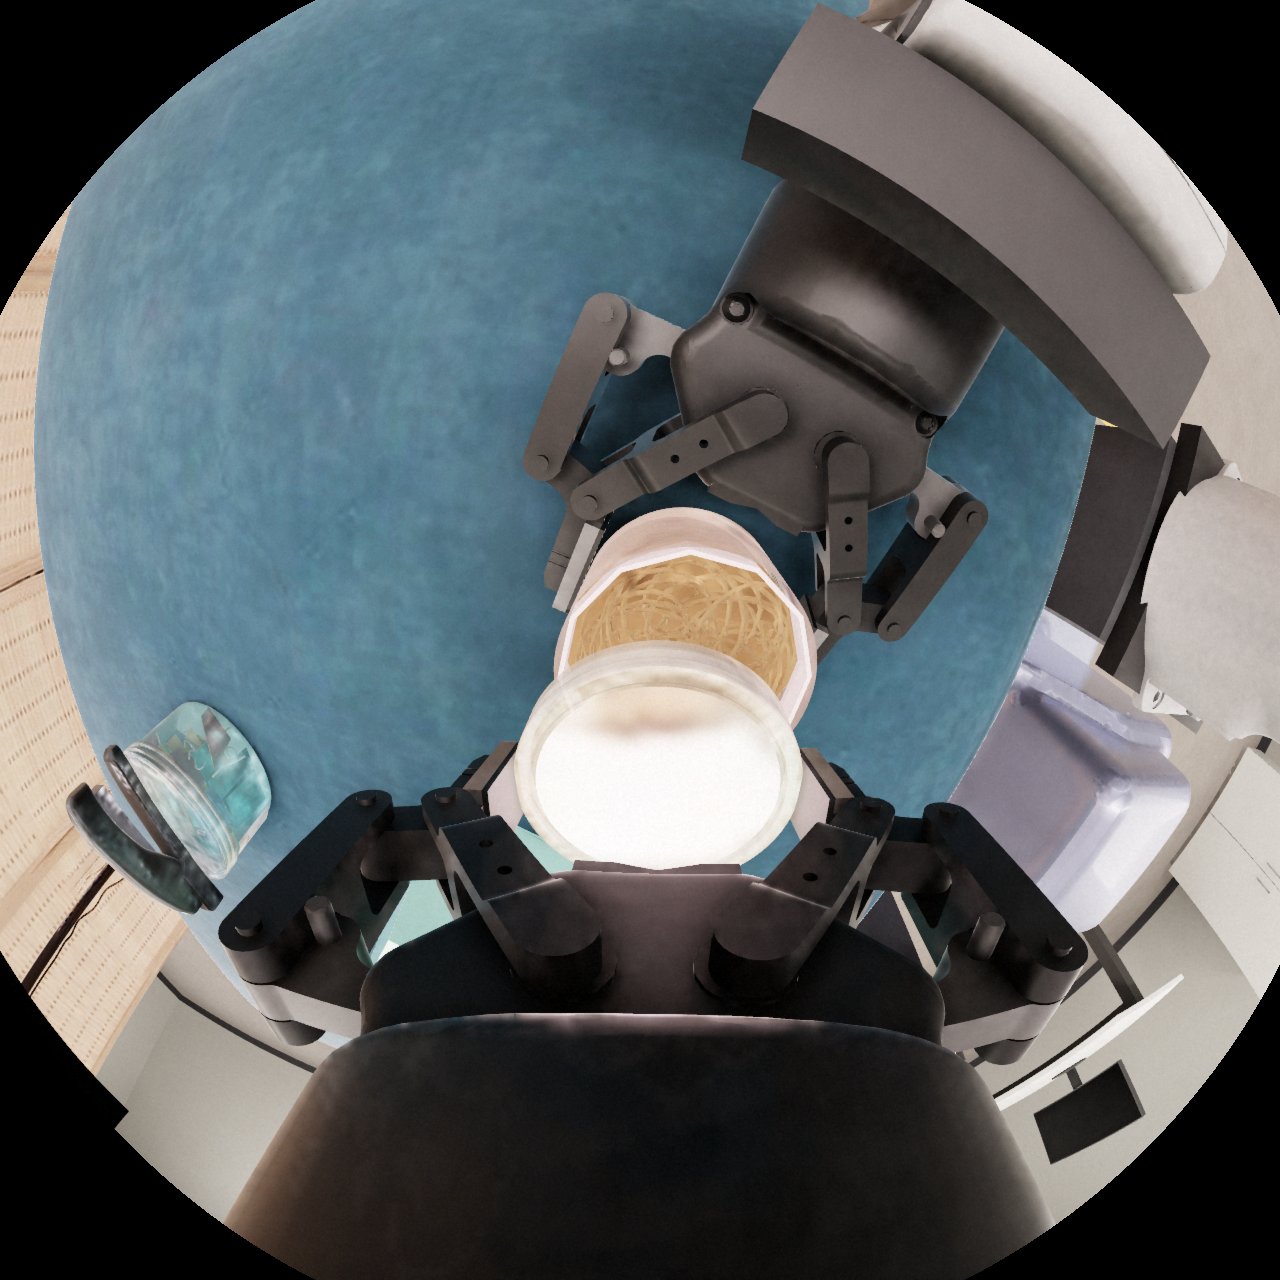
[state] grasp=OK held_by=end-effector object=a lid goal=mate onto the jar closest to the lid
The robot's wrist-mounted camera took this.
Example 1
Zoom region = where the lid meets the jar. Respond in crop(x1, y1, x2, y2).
crop(410, 430, 960, 980)
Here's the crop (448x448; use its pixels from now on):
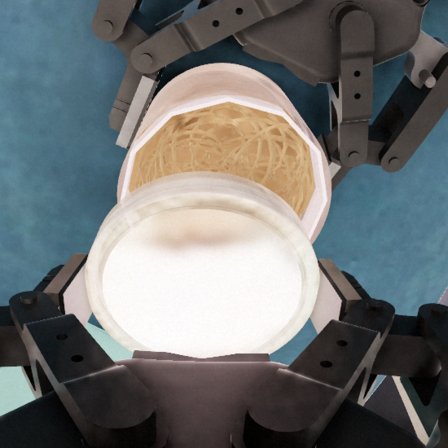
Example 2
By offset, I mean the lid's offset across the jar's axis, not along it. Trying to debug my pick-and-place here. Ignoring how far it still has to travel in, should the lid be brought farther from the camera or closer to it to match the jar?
Closer
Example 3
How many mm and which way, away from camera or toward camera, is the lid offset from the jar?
26.2 mm away from the camera.
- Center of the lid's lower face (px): (202, 272)
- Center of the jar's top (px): (222, 201)
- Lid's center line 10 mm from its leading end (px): (201, 289)
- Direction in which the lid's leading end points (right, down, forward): [0.04, -0.40, 0.92]
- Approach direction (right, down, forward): [0.01, -0.40, 0.92]
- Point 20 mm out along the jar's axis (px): (226, 231)
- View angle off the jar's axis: 28°
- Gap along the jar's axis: 6.2 mm
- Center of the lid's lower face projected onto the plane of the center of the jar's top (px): (201, 262)
